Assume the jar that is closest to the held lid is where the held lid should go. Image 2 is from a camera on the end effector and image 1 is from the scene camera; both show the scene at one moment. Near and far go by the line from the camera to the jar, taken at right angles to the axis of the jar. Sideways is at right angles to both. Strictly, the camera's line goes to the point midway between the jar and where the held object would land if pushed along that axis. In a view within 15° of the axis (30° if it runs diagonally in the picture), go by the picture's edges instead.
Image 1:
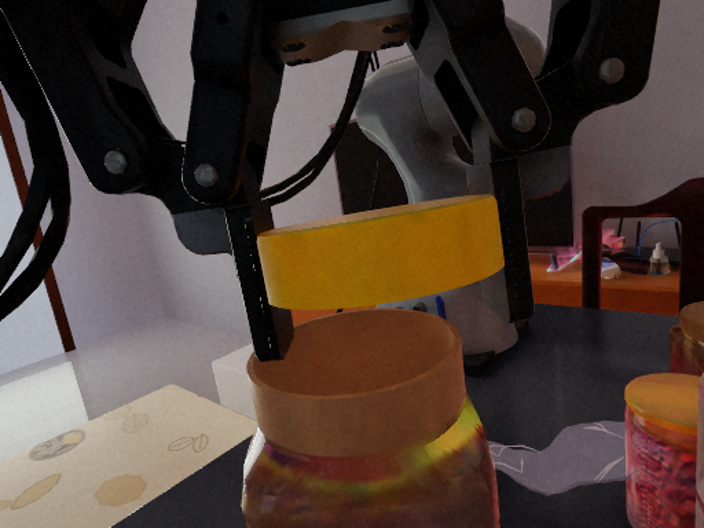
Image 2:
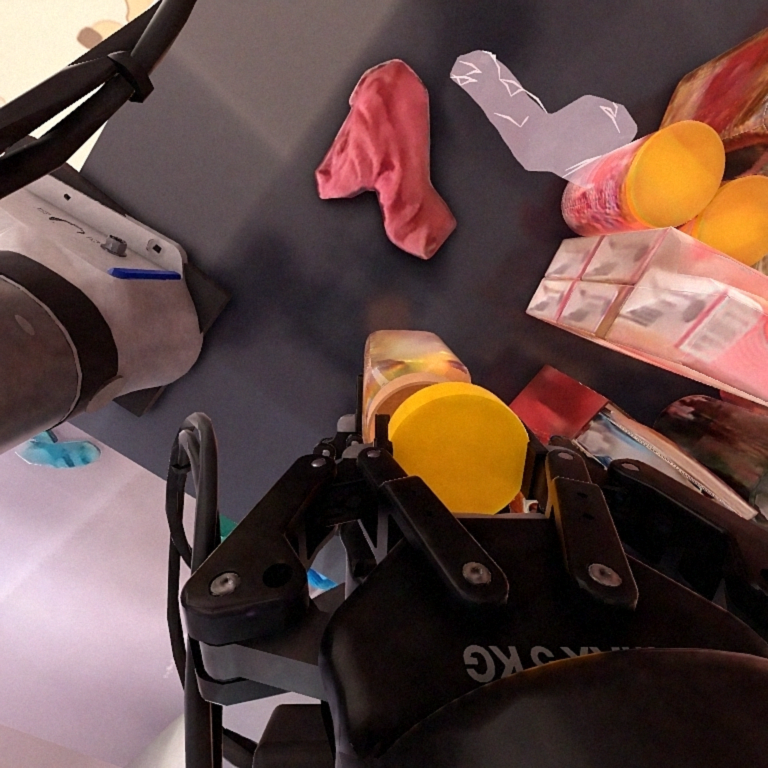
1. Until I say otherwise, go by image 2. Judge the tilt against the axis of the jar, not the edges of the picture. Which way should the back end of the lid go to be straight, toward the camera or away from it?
Away from the camera, by 4°.
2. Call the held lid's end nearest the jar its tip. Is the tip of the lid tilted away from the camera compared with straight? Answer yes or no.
yes
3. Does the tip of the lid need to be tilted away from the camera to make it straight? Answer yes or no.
no
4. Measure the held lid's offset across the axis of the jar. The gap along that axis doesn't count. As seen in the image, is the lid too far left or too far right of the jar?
Too far right
